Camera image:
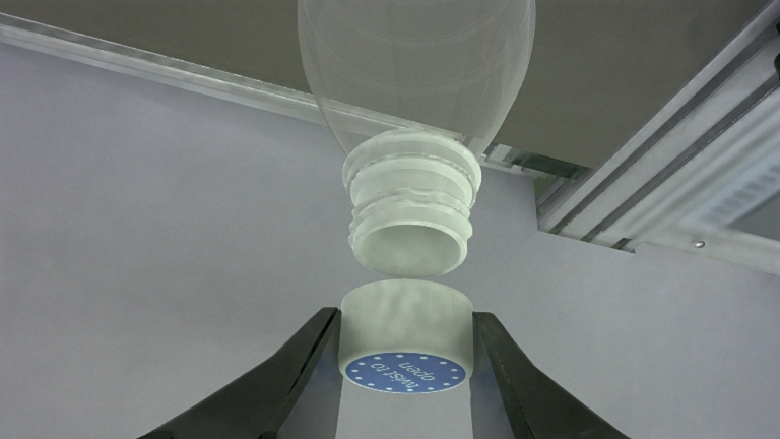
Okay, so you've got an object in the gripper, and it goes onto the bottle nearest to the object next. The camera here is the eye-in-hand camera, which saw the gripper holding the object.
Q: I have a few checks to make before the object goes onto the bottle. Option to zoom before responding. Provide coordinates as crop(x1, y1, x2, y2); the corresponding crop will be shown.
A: crop(300, 180, 530, 410)
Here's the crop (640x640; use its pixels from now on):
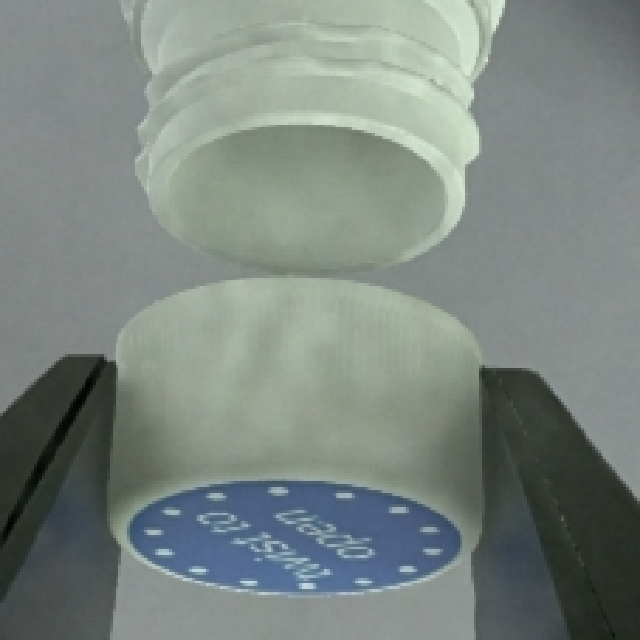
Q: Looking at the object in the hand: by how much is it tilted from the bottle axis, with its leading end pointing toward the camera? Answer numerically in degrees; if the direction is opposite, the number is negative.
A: 1
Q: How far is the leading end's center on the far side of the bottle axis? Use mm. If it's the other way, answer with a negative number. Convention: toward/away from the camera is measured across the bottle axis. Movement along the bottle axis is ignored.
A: 15.0
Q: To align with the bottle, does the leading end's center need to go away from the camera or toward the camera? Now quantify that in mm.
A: 15.0 mm toward
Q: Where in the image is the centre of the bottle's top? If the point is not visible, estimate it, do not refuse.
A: (305, 203)
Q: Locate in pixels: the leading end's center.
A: (298, 359)
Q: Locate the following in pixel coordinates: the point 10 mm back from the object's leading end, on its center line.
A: (295, 474)
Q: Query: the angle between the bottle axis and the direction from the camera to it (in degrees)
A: 60
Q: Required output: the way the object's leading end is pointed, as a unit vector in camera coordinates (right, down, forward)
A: [0.04, -0.84, 0.54]
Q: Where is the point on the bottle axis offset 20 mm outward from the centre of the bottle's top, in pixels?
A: (298, 445)
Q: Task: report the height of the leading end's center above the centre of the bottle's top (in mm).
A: 6.2
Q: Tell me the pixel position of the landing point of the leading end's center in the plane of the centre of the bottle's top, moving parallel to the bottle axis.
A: (300, 292)
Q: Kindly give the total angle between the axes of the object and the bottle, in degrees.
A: 1
